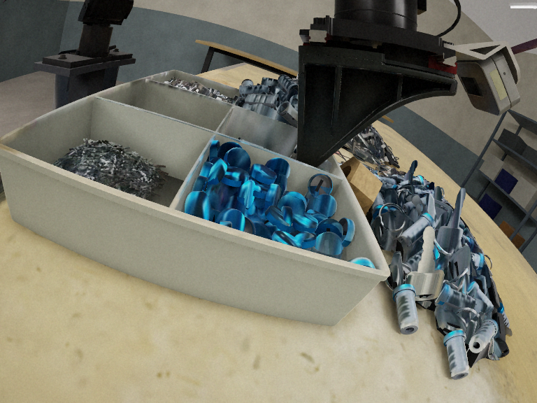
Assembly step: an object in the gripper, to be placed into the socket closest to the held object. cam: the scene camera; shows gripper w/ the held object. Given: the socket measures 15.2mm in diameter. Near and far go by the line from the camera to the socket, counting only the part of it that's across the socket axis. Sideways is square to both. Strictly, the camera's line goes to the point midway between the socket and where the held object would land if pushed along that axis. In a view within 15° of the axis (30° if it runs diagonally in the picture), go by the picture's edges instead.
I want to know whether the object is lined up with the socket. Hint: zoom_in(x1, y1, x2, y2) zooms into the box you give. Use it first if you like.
zoom_in(260, 120, 360, 220)
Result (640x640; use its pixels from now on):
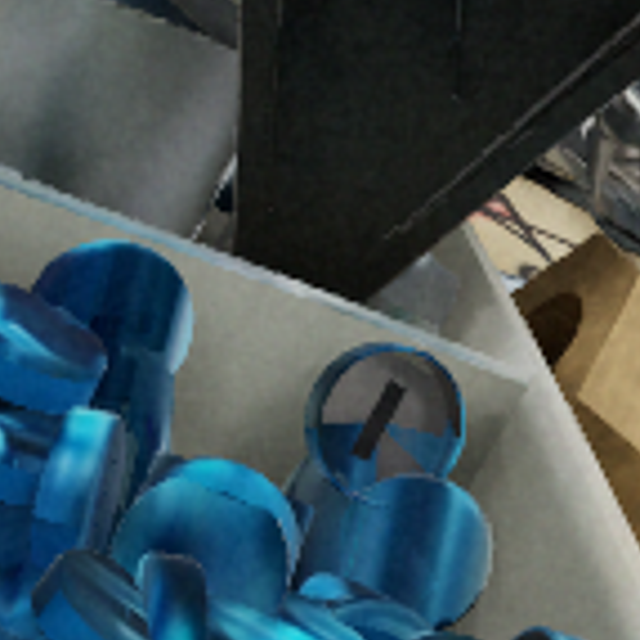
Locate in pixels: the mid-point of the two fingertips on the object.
(355, 298)
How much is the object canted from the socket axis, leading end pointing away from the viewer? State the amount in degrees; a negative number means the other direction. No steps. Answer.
-10
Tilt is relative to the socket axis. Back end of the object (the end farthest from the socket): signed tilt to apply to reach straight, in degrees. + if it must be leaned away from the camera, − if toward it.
-10°
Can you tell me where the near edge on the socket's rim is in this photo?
(559, 360)
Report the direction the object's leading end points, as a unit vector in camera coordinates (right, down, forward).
[0.89, 0.46, 0.05]
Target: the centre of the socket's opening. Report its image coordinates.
(537, 343)
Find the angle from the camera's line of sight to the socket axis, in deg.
65
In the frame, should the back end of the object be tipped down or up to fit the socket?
up
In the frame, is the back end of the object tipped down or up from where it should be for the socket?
down
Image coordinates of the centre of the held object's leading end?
(436, 319)
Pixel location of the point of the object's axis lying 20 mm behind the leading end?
(288, 237)
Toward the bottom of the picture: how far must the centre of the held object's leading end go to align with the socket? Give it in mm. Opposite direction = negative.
-5.6
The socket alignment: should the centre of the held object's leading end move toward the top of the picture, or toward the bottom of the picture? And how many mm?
5.6 mm up
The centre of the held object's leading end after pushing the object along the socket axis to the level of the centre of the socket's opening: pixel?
(503, 374)
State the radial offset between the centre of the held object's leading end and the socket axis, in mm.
5.9
